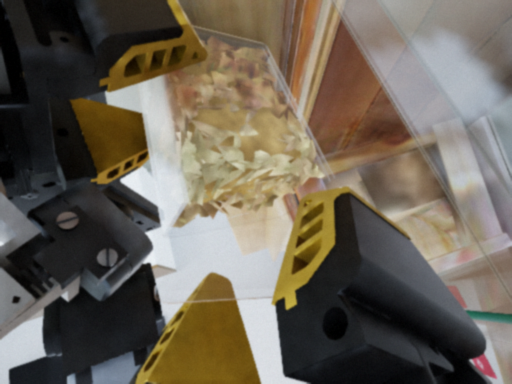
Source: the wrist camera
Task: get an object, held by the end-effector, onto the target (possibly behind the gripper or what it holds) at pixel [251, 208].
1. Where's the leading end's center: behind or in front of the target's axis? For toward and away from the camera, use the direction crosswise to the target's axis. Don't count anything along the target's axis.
In front
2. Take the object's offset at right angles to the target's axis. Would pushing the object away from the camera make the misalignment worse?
No
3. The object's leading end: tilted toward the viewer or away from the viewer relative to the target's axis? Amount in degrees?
Away, 15°
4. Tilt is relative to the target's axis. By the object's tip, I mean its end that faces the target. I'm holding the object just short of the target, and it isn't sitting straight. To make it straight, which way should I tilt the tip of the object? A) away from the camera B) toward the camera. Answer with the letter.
B
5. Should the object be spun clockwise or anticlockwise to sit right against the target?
anticlockwise
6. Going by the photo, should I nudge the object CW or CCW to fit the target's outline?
Nudge it 17° CCW.
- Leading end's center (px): x=268, y=261
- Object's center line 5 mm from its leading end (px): x=272, y=271
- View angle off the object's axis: 70°
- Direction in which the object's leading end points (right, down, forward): [-0.29, -0.77, 0.56]
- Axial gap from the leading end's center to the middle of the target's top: 33 mm
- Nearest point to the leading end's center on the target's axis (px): x=269, y=263
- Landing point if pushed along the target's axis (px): x=248, y=201
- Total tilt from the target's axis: 15°
